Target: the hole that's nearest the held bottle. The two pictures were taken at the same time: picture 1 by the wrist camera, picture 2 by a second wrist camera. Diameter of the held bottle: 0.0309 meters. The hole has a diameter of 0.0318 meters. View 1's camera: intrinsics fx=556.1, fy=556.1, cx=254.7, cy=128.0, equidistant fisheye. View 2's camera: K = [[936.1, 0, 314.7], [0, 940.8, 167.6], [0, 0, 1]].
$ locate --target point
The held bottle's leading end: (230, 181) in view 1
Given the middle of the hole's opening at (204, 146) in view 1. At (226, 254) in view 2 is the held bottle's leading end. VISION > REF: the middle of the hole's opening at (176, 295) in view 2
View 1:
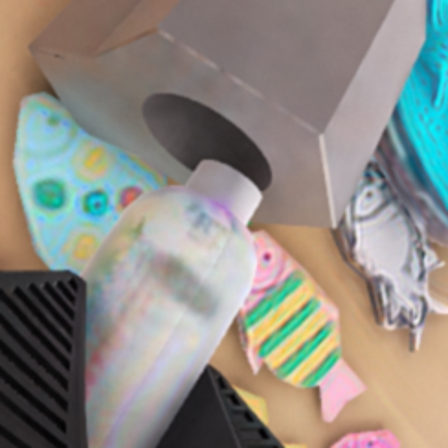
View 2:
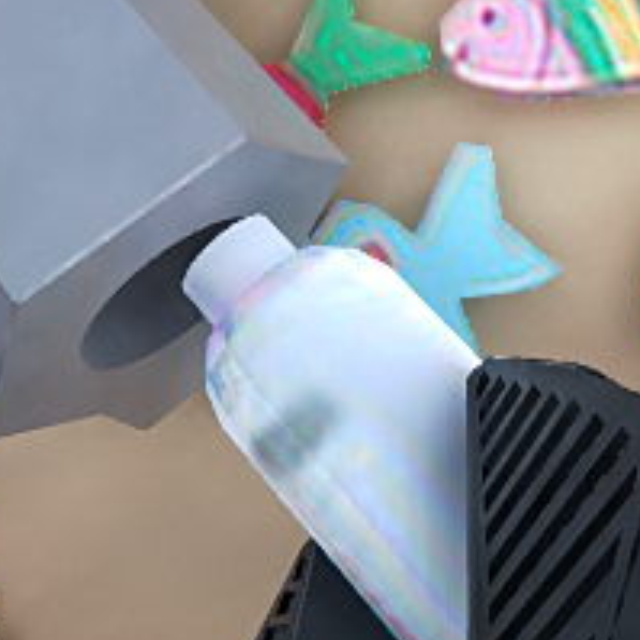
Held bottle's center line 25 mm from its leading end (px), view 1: (169, 278)
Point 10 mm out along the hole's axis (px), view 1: (179, 183)
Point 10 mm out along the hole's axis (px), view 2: (217, 347)
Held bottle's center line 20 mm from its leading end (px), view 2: (319, 358)
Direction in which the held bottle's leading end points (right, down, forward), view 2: [-0.66, -0.67, 0.33]
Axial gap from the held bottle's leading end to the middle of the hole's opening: 1.5 mm
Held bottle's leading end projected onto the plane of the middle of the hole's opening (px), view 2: (219, 246)
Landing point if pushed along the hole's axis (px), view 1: (233, 176)
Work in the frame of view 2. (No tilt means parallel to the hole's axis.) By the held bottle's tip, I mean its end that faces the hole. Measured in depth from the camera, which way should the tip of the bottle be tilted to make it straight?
Away from the camera
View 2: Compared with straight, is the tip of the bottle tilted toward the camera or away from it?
The tip is tilted 2° toward the camera.
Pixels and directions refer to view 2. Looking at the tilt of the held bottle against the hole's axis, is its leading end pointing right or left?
Left
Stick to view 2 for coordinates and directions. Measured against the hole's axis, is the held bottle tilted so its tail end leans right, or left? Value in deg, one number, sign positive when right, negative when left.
2
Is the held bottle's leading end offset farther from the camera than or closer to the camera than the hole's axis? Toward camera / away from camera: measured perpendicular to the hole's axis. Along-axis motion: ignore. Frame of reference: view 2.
Closer
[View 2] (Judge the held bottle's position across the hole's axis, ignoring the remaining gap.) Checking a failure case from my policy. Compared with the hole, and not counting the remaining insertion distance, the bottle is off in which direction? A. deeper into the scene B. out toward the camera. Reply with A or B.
B
